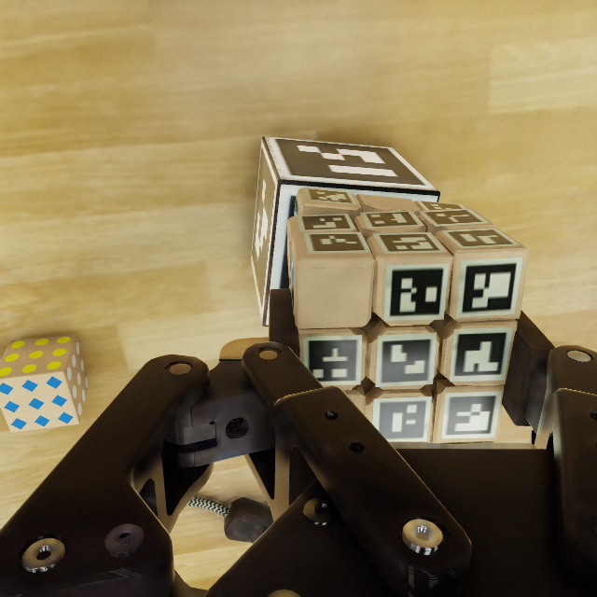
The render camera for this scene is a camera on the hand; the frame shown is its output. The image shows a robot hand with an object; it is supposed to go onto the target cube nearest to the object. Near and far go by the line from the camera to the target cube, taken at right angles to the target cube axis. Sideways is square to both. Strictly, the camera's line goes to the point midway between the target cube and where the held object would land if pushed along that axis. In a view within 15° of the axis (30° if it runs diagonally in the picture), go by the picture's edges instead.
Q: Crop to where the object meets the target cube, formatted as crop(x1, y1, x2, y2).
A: crop(170, 80, 530, 440)
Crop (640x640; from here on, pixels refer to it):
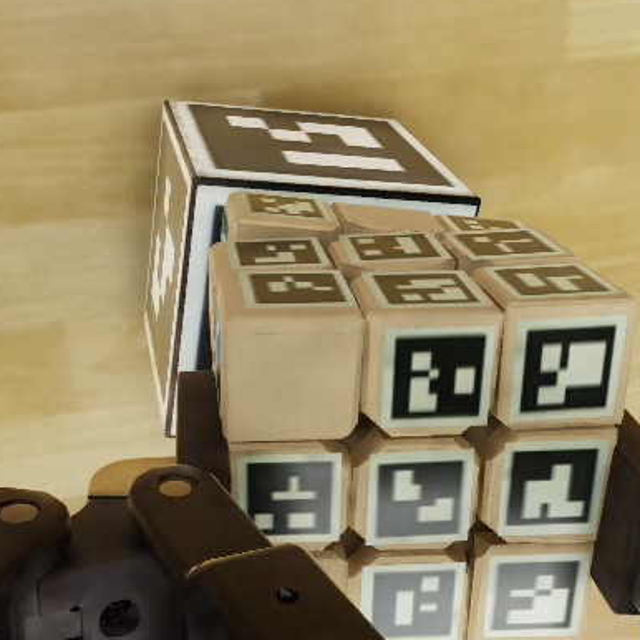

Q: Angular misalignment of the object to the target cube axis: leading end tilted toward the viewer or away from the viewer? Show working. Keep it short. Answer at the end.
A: Leading end at (357, 346)
50 mm back along its center line: (404, 475)
If it were straight, that would be at (442, 500)
The difference has a component of 36.6 px toward the viewer
At about 5.14 px/mm, that's 36.6 / 5.14 = 7.1 mm
Its tail end leans asin(7.1 / 50) = 8° that way, so its leading end points away from the viewer
Final answer: Away

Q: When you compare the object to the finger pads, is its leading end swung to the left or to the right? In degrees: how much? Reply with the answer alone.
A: 0°

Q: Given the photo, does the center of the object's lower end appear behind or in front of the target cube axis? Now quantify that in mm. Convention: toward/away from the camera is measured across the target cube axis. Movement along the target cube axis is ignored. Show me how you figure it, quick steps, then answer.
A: Leading end at (357, 346), target cube at (317, 324)
Gap along the axis ≈ 8.6 mm
Pushed straight on, it lands at (345, 326)
Its miss has a component of 15.4 px away from the viewer
Scale that way ≈ 4.31 px/mm
Offset = 15.4 / 4.31 = 3.6 mm
Final answer: Behind, 3.6 mm

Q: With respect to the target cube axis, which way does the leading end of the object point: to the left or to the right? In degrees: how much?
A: Right, 4°

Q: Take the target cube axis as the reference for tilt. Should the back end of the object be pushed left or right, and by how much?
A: Right, 4°

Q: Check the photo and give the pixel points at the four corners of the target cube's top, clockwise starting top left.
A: (191, 176), (485, 198), (420, 446), (162, 440)

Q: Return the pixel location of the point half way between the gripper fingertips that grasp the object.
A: (380, 417)

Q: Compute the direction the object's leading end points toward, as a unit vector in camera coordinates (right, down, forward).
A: [-0.02, -0.42, 0.91]
